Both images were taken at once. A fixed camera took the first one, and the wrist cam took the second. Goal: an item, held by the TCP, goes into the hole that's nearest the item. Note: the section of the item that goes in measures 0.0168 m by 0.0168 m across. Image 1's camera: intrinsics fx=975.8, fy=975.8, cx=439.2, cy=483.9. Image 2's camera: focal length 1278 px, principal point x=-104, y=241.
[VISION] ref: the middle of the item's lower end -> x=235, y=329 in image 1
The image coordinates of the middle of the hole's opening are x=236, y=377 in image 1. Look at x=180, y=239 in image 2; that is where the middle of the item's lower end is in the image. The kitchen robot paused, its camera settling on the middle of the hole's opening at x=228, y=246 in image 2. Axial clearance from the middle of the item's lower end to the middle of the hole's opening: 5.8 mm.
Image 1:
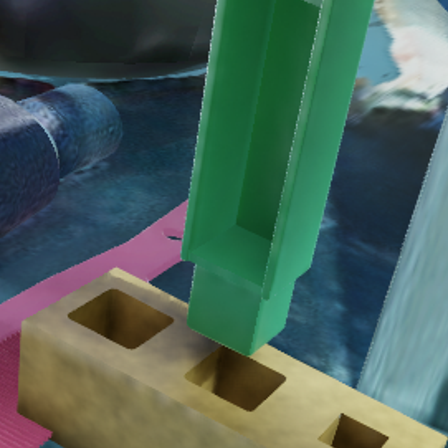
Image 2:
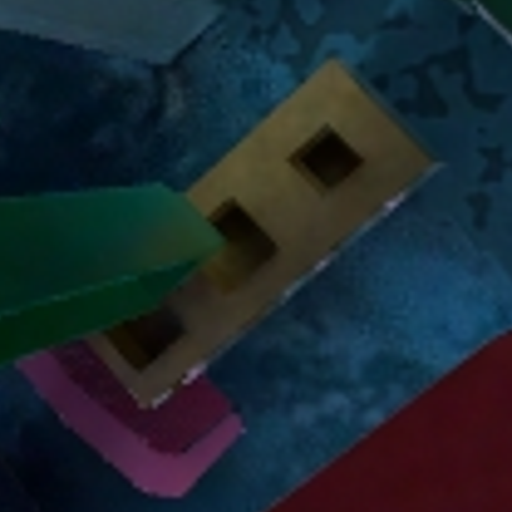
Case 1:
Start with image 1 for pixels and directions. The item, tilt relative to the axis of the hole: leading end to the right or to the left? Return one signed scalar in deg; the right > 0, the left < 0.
1

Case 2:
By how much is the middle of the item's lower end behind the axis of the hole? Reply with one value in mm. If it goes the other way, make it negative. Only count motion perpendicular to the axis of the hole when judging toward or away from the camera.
9.9

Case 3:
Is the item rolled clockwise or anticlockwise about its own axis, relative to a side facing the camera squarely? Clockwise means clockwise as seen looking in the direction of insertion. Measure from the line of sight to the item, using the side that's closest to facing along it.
clockwise

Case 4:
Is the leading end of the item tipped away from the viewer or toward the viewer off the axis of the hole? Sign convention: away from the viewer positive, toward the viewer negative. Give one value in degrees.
0
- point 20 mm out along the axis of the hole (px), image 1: x=253, y=302
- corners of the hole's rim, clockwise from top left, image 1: x=181, y=377, x=223, y=343, x=289, y=377, x=250, y=413
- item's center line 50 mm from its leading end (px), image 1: x=276, y=116
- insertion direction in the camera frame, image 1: [-0.31, 0.72, 0.62]
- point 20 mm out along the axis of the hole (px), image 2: x=207, y=251
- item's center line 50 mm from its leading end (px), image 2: x=110, y=256
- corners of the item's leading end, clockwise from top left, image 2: x=132, y=237, x=182, y=190, x=230, y=242, x=178, y=289
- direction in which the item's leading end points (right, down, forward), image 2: [0.48, -0.07, 0.87]
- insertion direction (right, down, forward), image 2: [0.47, -0.05, 0.88]
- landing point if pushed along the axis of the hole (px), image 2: x=187, y=238
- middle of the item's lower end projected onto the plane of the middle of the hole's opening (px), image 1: x=231, y=349
